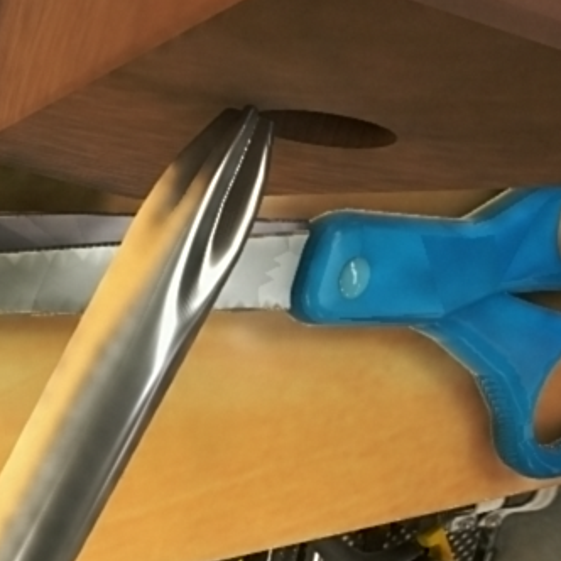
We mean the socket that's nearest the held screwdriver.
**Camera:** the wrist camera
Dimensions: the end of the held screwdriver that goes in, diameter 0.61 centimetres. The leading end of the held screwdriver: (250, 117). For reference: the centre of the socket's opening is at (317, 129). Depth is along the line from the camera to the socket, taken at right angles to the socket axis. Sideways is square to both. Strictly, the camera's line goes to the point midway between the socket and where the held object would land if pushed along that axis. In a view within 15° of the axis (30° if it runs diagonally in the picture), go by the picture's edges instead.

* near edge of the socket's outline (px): (327, 112)
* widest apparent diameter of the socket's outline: 154 px
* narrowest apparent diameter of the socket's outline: 33 px
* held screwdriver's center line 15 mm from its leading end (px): (117, 362)
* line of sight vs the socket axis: 78°
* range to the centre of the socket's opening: 4.7 cm
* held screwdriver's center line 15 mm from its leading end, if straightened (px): (164, 379)
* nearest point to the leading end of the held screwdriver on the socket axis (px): (314, 139)
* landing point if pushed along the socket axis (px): (253, 106)
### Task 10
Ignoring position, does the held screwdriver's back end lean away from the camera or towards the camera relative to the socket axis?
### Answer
towards
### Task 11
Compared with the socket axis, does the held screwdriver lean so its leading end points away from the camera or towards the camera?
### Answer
away
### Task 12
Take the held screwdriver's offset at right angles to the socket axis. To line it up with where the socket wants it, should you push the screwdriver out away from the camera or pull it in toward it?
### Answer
Push out
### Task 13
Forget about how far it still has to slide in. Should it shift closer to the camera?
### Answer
No
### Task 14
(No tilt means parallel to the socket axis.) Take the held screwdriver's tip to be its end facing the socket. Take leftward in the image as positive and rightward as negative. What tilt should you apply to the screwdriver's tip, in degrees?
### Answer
10°
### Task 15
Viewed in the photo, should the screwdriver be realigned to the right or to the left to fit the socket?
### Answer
Right
